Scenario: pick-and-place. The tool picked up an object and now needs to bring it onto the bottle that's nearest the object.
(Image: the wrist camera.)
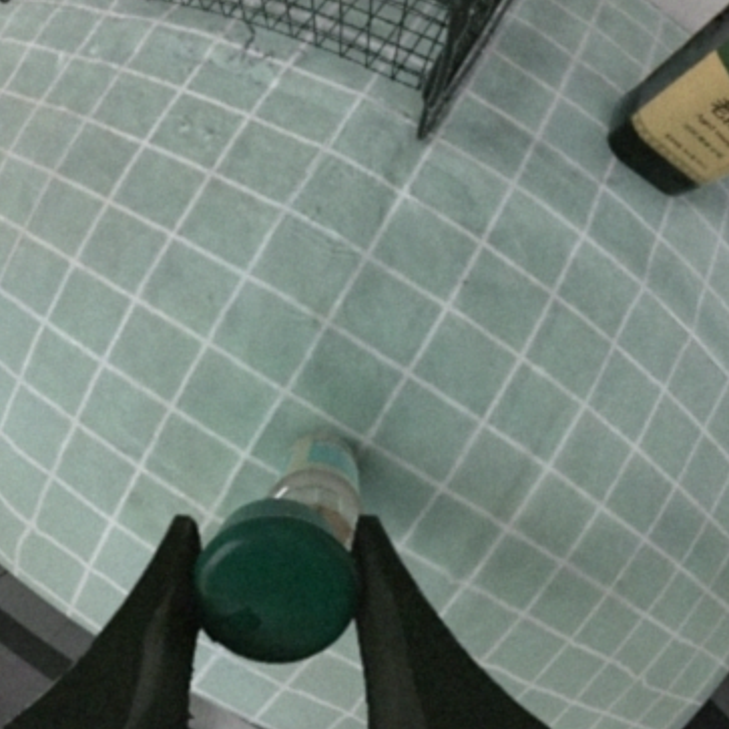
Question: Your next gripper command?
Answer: Swing the object's tail end 4.9 degrees left, pivoting on its leading end. Move the object 8.4 mm right and 4.3 mm farther from the camera. Then push it straight on.
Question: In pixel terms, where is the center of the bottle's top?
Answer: [309, 548]
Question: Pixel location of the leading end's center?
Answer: [276, 557]
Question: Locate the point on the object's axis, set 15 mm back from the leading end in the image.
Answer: [274, 584]
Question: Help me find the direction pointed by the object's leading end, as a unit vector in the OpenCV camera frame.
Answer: [0.02, -0.09, 1.00]
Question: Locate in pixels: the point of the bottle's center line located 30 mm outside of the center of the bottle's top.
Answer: [302, 597]
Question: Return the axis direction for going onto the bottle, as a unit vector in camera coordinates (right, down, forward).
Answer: [0.11, -0.10, 0.99]
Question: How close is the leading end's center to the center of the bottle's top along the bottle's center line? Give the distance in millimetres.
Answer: 19.9 mm
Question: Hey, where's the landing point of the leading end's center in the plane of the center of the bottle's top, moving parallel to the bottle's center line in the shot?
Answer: [284, 529]
